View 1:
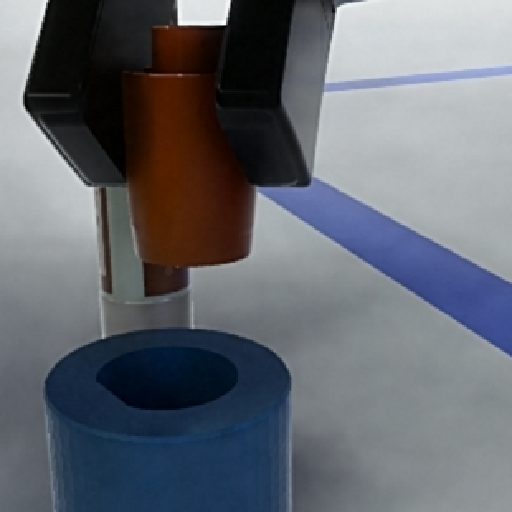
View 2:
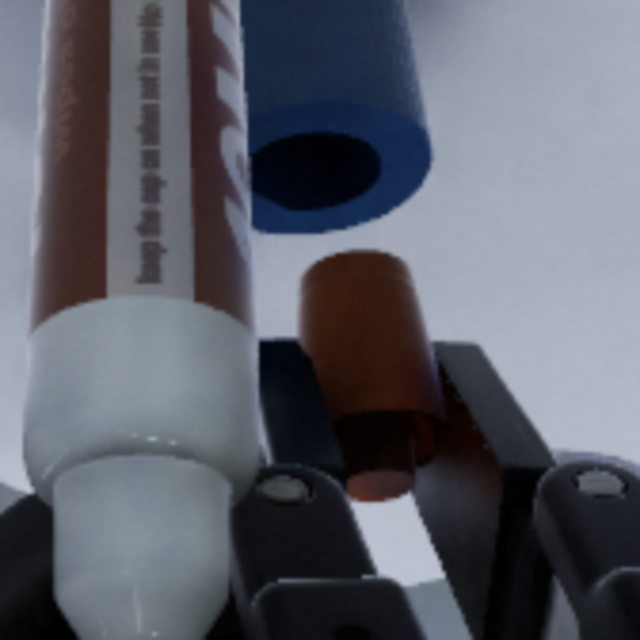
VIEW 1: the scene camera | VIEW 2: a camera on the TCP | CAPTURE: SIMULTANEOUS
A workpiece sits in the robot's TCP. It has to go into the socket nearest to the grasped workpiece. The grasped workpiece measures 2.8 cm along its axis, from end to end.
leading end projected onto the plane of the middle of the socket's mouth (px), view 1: (197, 375)

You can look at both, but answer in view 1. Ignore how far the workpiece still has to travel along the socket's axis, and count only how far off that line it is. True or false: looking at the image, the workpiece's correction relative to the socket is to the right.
False

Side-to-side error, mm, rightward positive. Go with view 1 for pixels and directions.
4 mm
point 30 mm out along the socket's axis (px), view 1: (157, 155)
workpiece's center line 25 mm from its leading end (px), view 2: (376, 461)
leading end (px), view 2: (355, 282)
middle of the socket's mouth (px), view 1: (166, 376)

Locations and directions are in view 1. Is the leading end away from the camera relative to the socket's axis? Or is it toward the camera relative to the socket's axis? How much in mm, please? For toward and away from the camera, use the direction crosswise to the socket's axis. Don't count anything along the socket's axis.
0 mm

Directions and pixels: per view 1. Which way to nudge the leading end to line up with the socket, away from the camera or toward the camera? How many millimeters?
0 mm
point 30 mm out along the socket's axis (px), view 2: (333, 379)
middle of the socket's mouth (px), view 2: (311, 173)
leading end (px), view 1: (193, 252)
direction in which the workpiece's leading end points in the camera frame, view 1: [0.03, 0.97, 0.23]
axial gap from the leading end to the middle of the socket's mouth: 17 mm

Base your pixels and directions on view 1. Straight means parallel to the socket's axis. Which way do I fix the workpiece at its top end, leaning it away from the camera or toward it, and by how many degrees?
Toward the camera, 5°

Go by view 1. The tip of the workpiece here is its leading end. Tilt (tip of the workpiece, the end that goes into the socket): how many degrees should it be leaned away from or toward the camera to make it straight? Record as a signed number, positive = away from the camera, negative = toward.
5°

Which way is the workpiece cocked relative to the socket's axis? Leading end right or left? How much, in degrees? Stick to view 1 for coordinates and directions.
left, 1 degree
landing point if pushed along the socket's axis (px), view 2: (341, 168)
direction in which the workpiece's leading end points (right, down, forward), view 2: [-0.01, -0.84, 0.54]
